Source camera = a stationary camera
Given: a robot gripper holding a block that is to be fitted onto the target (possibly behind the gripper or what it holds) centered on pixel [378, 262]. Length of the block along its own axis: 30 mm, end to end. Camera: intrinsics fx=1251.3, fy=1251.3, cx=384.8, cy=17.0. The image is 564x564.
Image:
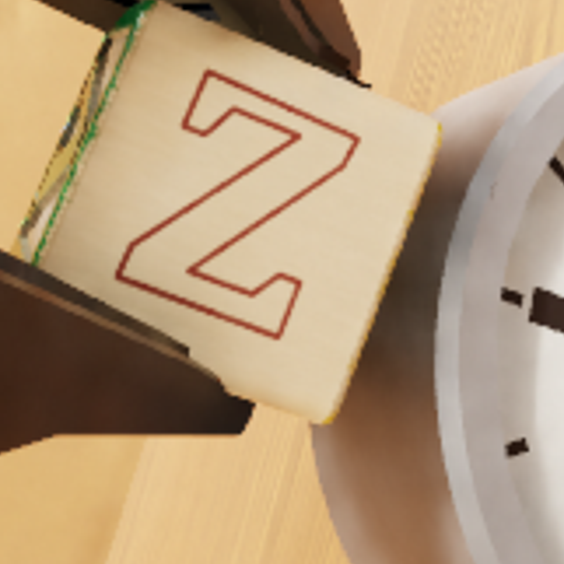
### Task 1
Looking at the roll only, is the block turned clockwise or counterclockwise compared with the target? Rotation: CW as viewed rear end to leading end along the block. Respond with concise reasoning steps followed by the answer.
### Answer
Across its leading end, its midline runs from (293, 393) to (400, 118)
Matched to the target, that would run from (304, 398) to (387, 122)
So it's rolled about 15° clockwise
Final answer: clockwise
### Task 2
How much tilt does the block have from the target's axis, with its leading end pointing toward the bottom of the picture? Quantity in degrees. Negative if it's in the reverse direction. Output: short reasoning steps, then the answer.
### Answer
Leading end at (347, 253)
30 mm back along its center line: (68, 144)
If it were straight, that would be at (69, 146)
The difference has a component of 2.1 px toward the top of the picture
At about 10.78 px/mm, that's 2.1 / 10.78 = 0.2 mm
Its rear end leans asin(0.2 / 30) = 0° that way
Final answer: 0
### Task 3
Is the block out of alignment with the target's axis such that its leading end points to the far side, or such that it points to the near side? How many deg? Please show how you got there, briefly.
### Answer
If it were straight, the block would be seen about 69° from end-on
It's seen about 72° from end-on
Its rear end leans 72 - 69 = 3° to the far side, so its leading end points to the near side
Final answer: 3° to the near side
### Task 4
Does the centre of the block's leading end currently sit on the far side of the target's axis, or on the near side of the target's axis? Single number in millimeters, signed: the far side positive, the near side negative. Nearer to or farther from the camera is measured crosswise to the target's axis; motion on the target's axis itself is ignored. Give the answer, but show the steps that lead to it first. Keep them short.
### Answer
Leading end at (347, 253), target at (378, 262)
Gap along the axis ≈ 3.7 mm
Pushed straight on, it lands at (379, 265)
Its miss has a component of 1.9 px to the near side
Scale that way ≈ 3.76 px/mm
Offset = 1.9 / 3.76 = 0.5 mm
Final answer: -0.5
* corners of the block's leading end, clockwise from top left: (359, 115), (451, 123), (333, 433), (261, 362)
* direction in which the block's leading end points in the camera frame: [0.88, 0.40, 0.27]
